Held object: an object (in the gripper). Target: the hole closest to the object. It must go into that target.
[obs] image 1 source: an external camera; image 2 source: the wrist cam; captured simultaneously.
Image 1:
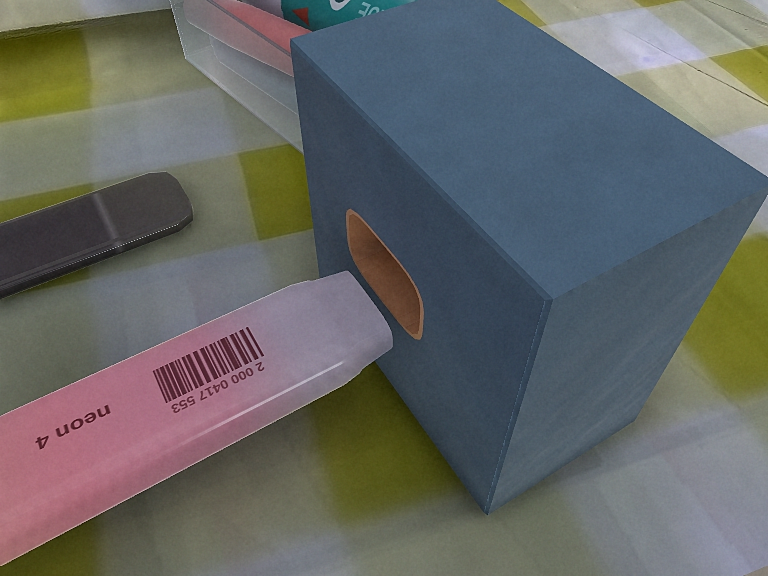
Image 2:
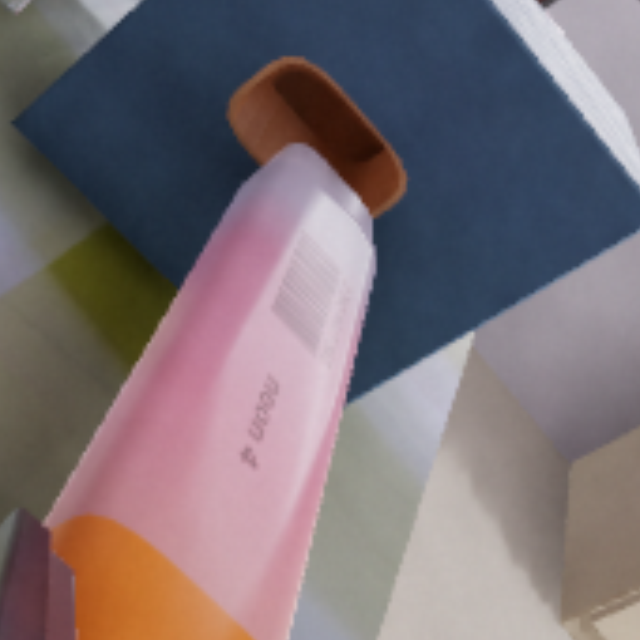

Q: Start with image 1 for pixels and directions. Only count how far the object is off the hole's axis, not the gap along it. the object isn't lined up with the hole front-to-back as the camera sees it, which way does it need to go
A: back, away from the camera

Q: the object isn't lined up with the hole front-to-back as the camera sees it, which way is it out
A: forward, toward the camera

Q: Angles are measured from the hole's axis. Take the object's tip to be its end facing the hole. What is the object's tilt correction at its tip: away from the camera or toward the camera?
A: The tip needs 2° away from the camera.

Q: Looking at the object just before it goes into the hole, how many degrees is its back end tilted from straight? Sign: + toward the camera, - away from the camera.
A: -2°

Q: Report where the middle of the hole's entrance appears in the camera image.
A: [382, 273]

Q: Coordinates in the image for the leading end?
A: [368, 308]

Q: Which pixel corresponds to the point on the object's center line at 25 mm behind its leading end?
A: [266, 358]

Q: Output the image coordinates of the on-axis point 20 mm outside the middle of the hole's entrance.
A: [304, 309]

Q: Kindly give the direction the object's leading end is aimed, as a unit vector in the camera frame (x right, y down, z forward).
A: [0.86, -0.41, 0.30]

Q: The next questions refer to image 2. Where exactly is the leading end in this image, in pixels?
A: [321, 195]

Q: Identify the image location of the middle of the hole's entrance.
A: [317, 148]

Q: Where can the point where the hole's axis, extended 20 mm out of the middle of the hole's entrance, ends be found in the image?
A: [298, 198]

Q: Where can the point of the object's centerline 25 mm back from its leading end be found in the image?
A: [291, 271]

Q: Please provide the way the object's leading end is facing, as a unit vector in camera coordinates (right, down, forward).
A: [0.20, -0.45, 0.87]

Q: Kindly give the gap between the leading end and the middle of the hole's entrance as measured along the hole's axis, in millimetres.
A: 6.9 mm

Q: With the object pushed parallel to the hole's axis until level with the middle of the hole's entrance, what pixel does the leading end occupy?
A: [326, 177]

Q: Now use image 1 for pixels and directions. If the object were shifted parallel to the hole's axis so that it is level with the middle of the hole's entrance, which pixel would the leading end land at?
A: [394, 295]

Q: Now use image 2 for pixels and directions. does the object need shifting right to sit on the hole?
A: no
